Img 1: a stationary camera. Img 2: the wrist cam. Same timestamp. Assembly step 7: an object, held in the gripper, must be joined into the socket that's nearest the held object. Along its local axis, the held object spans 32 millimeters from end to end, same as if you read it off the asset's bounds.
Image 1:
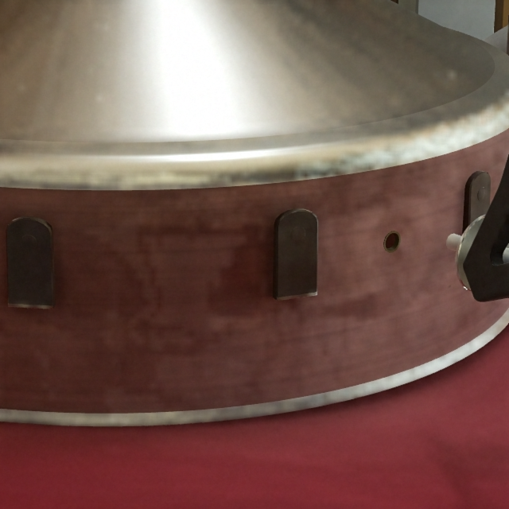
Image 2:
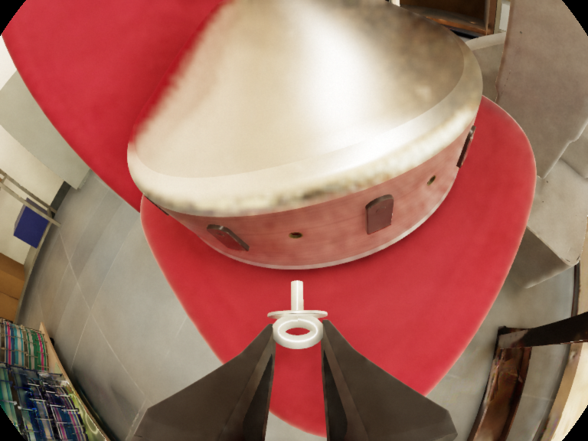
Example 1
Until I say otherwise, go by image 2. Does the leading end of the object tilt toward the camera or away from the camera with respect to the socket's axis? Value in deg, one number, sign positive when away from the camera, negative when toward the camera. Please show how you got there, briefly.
If it were straight, the object would be seen about 76° from end-on
It's seen about 76° from end-on
Its rear end leans 76 - 76 = 0°
Final answer: 0
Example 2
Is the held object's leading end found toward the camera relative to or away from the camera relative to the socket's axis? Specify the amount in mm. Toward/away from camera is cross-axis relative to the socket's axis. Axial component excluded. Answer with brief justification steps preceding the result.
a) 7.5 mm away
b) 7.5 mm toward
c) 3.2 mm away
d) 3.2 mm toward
Image 2: leading end at x=296, y=282, socket at x=295, y=235
Image 1: leading end at x=451, y=241, socket at x=392, y=241
Let g be the gap along the axis, d the offset away from image 2's camera, and s the offset to the right in image 2
s ≈ -0.2 mm
In image 2 it looks 22.0 mm out along the axis: 0.91 g + 0.42 d = 22.0
In image 1 it looks -7.3 mm across the axis (down is positive): 0.98 d - 0.19 s = -7.3
Solving: g = 27.6 mm, d = -7.5 mm
Final answer: b
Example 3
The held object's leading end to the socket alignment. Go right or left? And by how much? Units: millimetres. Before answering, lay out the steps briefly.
Leading end at x=296, y=282, socket at x=295, y=235
Gap along the axis ≈ 27.6 mm
Pushed straight in, it lands at x=295, y=229
Its miss has a component of 0.4 px left
Scale that way ≈ 1.88 px/mm
Offset = 0.4 / 1.88 = 0.2 mm
Final answer: right, 0.2 mm
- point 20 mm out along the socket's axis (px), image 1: x=431, y=256
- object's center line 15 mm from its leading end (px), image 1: x=483, y=252
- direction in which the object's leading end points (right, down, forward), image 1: [-0.60, -0.25, 0.76]
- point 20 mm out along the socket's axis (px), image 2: x=296, y=271
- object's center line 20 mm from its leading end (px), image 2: x=297, y=324
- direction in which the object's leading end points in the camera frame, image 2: [-0.02, -0.88, 0.48]
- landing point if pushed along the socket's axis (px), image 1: x=397, y=221
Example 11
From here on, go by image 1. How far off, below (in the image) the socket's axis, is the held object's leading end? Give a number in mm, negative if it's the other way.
-7.3
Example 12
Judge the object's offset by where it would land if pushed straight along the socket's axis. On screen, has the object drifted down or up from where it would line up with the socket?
Up
